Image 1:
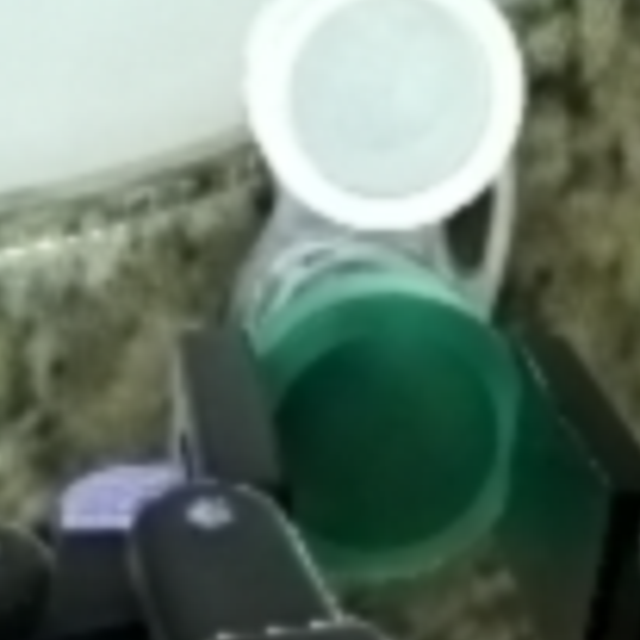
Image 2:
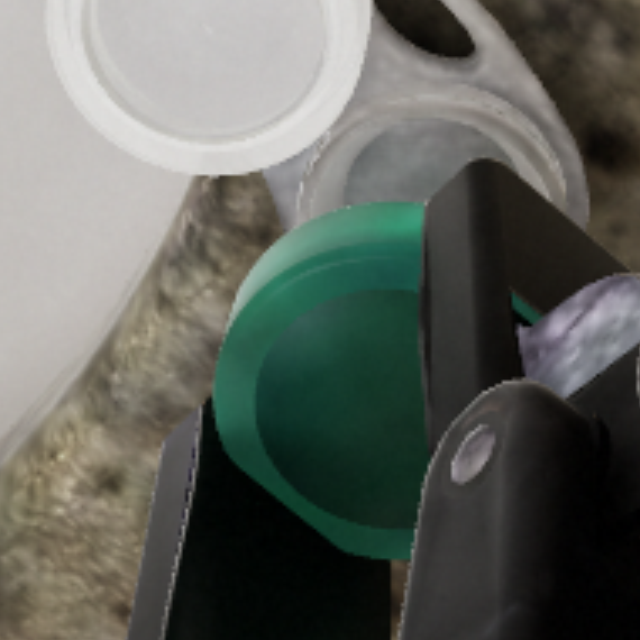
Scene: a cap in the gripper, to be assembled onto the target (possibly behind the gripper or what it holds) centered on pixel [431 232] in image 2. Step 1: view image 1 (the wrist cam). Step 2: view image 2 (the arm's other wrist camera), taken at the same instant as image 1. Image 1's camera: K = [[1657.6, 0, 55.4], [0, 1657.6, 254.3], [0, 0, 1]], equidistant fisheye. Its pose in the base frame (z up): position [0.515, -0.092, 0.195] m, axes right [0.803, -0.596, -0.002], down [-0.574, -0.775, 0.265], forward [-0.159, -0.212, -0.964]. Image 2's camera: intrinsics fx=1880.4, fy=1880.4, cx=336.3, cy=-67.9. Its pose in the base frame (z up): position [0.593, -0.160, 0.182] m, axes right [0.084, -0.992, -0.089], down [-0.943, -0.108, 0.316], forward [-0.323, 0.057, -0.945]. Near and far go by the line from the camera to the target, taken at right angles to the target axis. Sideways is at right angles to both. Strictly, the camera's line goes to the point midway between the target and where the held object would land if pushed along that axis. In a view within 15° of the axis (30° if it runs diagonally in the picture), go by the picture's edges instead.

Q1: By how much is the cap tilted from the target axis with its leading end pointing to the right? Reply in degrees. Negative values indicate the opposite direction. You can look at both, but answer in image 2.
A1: 0.2
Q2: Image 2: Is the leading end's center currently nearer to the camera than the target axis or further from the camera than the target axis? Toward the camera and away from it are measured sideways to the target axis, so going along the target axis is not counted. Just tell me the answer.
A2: Further
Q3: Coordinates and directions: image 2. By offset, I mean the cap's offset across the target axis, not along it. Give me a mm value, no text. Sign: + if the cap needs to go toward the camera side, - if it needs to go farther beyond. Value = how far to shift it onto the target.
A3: 2.0
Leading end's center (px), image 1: [369, 412]
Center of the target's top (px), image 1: [361, 353]
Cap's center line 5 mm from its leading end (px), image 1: [377, 429]
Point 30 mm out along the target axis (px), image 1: [412, 450]
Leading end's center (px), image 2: [398, 355]
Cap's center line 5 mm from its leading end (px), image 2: [395, 385]
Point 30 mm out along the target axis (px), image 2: [416, 399]
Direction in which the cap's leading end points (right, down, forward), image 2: [0.09, -0.32, 0.94]
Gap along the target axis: 20.2 mm
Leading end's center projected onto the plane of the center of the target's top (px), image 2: [410, 247]
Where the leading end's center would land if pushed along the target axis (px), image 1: [338, 350]
